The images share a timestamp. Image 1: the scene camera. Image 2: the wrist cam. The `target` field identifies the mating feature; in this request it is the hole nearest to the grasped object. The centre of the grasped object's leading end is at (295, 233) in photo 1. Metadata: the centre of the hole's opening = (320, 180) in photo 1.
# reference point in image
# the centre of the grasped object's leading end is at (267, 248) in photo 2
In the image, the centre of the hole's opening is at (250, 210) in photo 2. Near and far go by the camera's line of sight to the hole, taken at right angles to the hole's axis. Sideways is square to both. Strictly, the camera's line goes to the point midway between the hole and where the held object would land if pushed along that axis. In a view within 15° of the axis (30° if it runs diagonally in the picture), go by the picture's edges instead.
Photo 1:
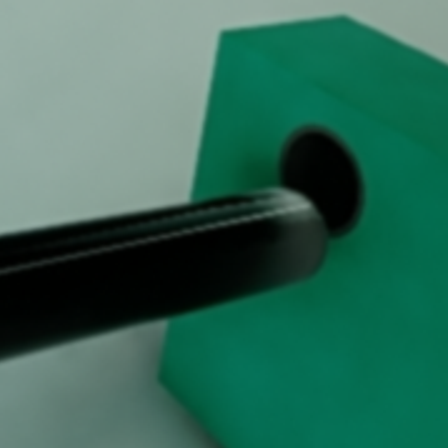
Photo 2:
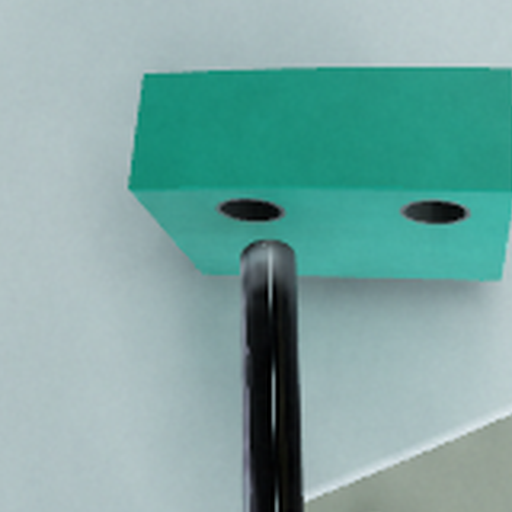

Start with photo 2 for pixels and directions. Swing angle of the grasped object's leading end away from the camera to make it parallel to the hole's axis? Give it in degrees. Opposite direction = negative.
-9

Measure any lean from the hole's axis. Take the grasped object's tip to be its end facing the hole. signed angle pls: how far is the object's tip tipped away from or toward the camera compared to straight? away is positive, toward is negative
+9°

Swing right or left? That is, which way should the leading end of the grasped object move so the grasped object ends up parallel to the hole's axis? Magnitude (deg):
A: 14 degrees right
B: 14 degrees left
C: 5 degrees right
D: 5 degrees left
C

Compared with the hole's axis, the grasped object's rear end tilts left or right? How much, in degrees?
5 degrees right

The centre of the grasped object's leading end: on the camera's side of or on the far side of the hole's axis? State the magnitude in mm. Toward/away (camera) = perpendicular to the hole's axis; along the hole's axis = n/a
3.4 mm to the far side

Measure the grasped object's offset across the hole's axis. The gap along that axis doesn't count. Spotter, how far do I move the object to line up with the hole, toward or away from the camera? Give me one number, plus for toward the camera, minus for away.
+3.4 mm

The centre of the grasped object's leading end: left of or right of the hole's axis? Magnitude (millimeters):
3.9 mm right

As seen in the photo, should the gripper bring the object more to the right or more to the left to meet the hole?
It should bring it more to the left.
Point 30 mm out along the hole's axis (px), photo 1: (126, 227)
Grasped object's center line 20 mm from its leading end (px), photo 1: (185, 257)
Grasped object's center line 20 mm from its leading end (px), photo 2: (269, 343)
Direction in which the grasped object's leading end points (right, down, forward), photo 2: [-0.01, -0.94, 0.35]
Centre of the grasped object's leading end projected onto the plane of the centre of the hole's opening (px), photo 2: (270, 218)
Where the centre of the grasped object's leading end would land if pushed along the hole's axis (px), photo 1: (332, 223)
